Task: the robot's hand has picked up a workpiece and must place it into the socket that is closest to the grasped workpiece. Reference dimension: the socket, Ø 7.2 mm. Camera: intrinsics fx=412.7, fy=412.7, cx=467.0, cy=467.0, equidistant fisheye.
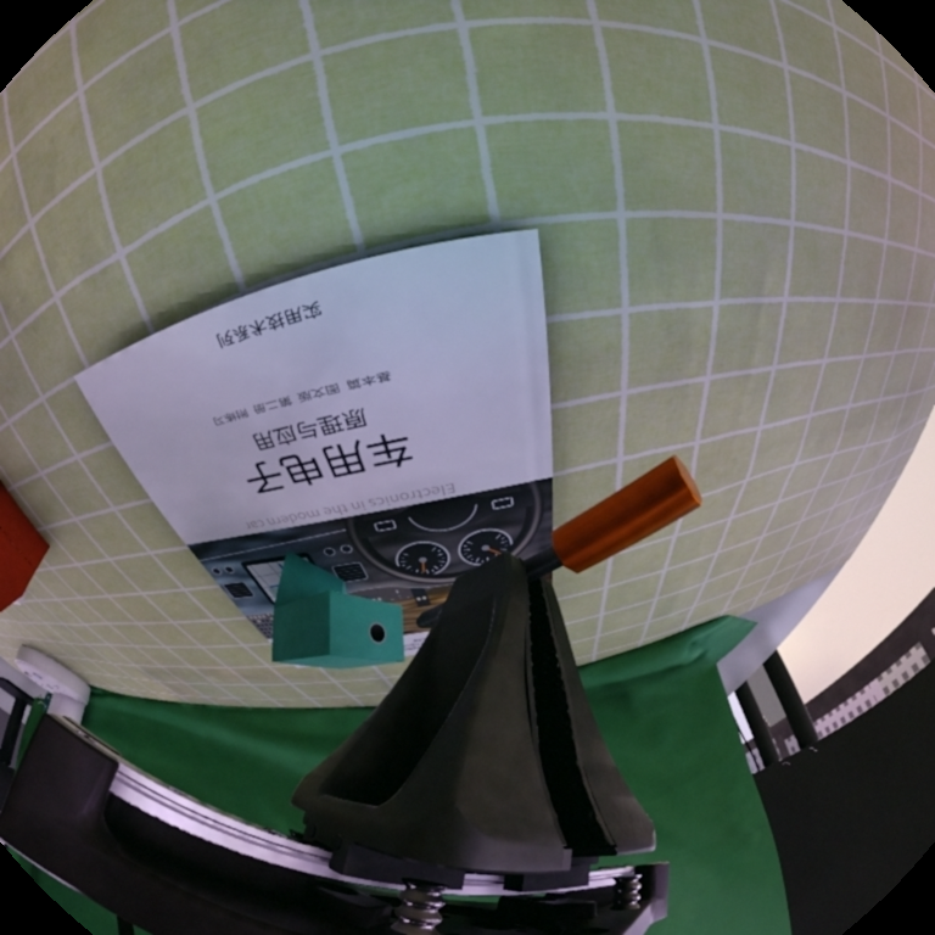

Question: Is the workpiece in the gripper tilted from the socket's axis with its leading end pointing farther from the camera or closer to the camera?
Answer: farther

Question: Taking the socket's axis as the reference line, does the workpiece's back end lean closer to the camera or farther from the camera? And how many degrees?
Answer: 7° closer

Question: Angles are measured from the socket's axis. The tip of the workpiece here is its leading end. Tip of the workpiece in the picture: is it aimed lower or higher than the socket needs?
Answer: lower

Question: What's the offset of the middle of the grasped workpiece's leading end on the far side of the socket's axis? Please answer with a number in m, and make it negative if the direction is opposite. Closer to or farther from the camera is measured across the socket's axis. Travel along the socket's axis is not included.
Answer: -0.0029

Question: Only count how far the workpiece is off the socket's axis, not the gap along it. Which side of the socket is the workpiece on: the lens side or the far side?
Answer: the lens side

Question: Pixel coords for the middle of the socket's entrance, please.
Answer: (377, 633)

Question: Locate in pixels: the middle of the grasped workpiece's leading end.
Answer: (421, 622)

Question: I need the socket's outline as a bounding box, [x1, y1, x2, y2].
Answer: [370, 623, 384, 642]

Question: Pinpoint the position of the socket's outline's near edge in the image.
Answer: (370, 634)

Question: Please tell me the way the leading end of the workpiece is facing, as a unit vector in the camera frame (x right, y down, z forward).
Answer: [-0.66, 0.52, 0.54]

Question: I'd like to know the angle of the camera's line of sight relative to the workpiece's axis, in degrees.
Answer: 40

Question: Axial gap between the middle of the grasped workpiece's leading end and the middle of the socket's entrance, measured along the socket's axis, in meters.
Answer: 0.0259 m

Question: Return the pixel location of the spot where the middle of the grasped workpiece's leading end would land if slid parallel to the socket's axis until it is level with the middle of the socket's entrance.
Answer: (371, 633)

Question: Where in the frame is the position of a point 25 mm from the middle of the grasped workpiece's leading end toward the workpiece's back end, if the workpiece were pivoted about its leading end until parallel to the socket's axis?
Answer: (481, 607)
